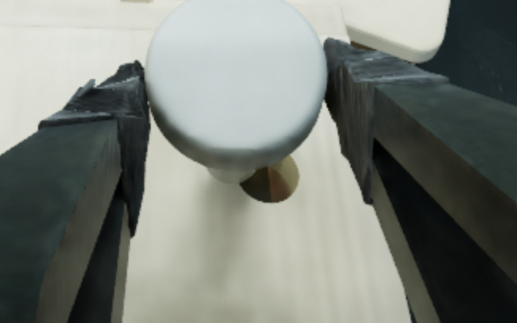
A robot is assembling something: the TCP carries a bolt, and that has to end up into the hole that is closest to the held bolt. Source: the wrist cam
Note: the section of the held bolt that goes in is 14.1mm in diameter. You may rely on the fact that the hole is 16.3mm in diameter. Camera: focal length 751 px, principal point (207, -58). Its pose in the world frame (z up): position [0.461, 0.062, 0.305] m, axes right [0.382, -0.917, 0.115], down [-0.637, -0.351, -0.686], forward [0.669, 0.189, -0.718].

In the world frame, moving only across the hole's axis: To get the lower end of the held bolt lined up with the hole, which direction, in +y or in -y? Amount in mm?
-y, 9.5 mm

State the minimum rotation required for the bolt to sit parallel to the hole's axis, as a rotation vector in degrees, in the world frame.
[2, 13, 0]

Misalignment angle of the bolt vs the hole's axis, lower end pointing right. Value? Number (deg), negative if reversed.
3

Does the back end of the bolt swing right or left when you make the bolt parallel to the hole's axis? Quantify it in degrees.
right, 3°

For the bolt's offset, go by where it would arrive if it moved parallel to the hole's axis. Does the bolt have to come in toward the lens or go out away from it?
out

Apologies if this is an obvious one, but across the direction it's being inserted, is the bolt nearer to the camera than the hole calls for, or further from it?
nearer

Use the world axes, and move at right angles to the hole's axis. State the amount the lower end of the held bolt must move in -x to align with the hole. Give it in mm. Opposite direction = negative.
-5.5

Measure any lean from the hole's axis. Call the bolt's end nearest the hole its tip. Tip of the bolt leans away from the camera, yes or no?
Yes

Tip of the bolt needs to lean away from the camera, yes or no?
No

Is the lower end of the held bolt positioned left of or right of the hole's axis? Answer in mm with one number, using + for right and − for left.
-9.8

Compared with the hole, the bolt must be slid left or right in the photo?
Right
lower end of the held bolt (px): (231, 155)
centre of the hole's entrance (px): (267, 172)
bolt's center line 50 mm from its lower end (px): (235, 75)
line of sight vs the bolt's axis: 17°
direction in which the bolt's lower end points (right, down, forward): [0.01, 0.54, 0.84]
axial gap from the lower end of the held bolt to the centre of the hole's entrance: 10.2 mm
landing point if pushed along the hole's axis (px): (225, 175)
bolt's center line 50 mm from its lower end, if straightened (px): (266, 33)
